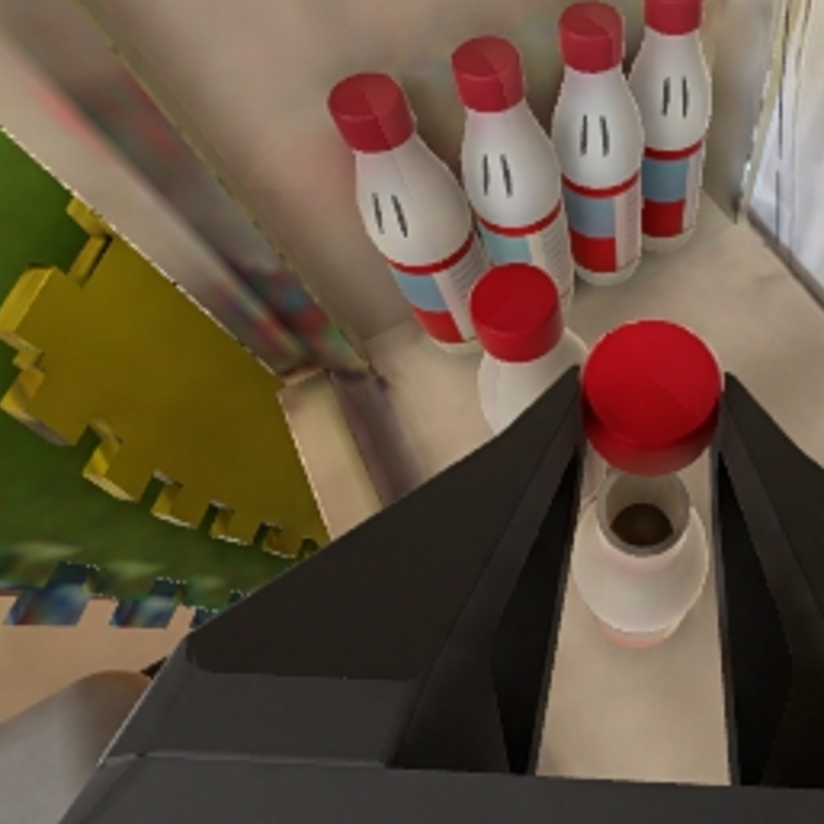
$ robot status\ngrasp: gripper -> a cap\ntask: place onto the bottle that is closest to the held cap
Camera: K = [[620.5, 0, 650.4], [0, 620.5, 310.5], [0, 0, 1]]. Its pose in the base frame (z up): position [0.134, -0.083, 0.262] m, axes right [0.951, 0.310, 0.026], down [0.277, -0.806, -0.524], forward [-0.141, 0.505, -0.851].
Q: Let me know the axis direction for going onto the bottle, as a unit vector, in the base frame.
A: [0.00, 0.00, -1.00]

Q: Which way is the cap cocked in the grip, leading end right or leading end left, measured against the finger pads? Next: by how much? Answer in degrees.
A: 0 deg

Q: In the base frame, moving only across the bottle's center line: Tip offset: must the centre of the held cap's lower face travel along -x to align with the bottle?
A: no

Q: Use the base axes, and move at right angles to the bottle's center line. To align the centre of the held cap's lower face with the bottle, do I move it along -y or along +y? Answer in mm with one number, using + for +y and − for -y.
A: -9.1

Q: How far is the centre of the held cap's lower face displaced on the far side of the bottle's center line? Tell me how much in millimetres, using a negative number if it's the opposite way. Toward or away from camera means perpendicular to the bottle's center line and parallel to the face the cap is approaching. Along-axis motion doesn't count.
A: +9.4

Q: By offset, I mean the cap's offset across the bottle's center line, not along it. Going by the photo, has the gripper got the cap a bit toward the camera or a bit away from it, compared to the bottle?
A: A bit away from the camera, 9.4 mm.

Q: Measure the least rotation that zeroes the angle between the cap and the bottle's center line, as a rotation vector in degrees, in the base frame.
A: [-1, 0, 0]
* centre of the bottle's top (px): (643, 506)
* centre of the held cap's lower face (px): (650, 410)
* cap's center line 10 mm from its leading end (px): (651, 388)
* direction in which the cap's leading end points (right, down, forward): [-0.03, 0.51, 0.86]
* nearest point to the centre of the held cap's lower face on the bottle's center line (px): (646, 459)
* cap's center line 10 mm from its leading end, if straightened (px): (651, 387)
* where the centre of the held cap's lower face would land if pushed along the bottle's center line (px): (646, 465)
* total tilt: 1 deg
